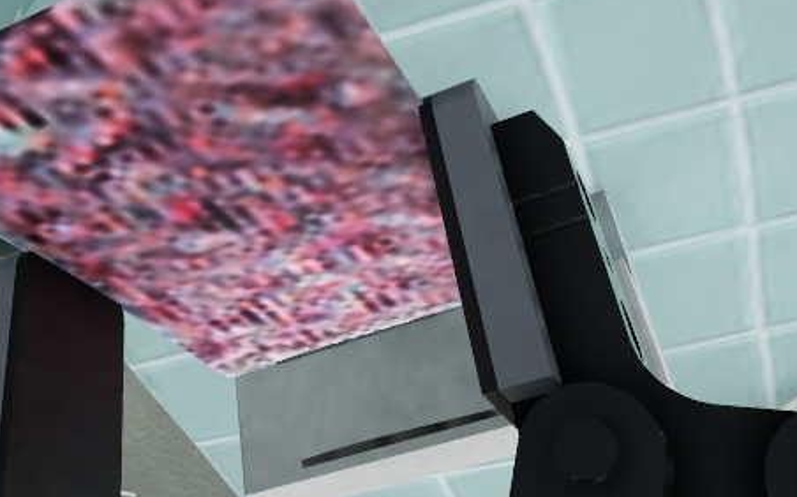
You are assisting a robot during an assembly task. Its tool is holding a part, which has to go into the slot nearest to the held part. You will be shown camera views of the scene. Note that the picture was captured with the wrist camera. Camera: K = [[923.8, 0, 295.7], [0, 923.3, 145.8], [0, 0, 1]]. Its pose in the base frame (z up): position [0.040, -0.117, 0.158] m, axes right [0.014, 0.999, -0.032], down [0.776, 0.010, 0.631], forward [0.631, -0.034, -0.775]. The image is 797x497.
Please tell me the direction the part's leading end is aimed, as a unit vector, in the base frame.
[0.86, 0.43, -0.28]
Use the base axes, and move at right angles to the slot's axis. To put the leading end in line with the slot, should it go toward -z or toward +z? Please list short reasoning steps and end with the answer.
Move to the right ≈ -17.0 mm, along [-0.41, 0.90, 0.11]
Move toward the bottom of the picture ≈ -0.8 mm, along [0.31, 0.03, 0.95]
z: -17.0 × 0.11 + -0.8 × 0.95 = -2.6 mm
Answer: -z
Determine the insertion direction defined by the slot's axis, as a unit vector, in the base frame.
[0.86, 0.42, -0.30]
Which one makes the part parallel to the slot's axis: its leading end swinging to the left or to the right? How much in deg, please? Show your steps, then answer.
Leading end at [376, 329]
50 mm back along its center line: [224, 193]
If it were straight, that would be at [225, 198]
The difference has a component of 1.9 px to the left
At about 7.06 px/mm, that's 1.9 / 7.06 = 0.3 mm
Its back end leans asin(0.3 / 50) = 0° that way
Answer: 0 degrees
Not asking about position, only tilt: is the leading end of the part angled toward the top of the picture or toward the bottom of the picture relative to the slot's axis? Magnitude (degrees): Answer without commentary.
1 degree down
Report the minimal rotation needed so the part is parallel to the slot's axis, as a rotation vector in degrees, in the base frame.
[0, 1, 0]
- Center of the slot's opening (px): [414, 432]
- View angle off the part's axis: 31 degrees
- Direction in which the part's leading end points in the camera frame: [0.45, 0.49, 0.74]
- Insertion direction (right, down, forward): [0.45, 0.48, 0.75]
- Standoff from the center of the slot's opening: 64.4 mm
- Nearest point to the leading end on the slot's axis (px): [286, 341]
